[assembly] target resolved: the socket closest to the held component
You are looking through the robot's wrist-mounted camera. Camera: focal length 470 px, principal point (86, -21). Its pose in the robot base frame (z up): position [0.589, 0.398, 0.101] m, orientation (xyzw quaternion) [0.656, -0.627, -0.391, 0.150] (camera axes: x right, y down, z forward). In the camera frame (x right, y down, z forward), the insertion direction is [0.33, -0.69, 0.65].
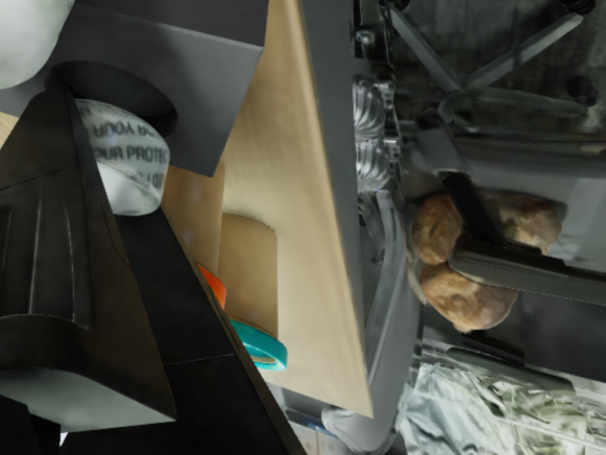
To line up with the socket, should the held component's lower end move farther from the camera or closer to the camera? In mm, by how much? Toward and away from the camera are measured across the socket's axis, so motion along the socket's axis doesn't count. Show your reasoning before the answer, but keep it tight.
Leading end at (103, 131), socket at (108, 104)
Gap along the axis ≈ 10.3 mm
Pushed straight in, it lands at (113, 101)
Its miss has a component of 3.9 px closer to the camera
Scale that way ≈ 1.56 px/mm
Offset = 3.9 / 1.56 = 2.5 mm
Answer: 2.5 mm farther

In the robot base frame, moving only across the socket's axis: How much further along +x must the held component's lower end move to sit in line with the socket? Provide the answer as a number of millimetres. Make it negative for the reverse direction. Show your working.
Move right ≈ -1.2 mm, along [-0.22, -0.98, 0.00]
Move farther from the camera ≈ 2.5 mm, along [-0.98, 0.22, 0.00]
x: -1.2 × -0.22 + 2.5 × -0.98 = -2.2 mm
Answer: -2.2

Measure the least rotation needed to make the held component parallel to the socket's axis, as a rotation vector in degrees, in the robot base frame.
[-2, 0, 0]

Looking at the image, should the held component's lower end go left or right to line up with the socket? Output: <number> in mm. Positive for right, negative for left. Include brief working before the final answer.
Leading end at (103, 131), socket at (108, 104)
Gap along the axis ≈ 10.3 mm
Pushed straight in, it lands at (113, 101)
Its miss has a component of 4.0 px right
Scale that way ≈ 3.27 px/mm
Offset = 4.0 / 3.27 = 1.2 mm
Answer: -1.2

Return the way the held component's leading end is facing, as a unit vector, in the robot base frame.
[0.01, 0.04, -1.00]

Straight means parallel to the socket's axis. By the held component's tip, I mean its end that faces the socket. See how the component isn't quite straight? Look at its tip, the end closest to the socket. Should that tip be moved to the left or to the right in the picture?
Right

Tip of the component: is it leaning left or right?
Left.
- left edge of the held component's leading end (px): (42, 110)
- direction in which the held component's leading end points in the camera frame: [0.29, -0.70, 0.65]
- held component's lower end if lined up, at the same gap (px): (98, 133)
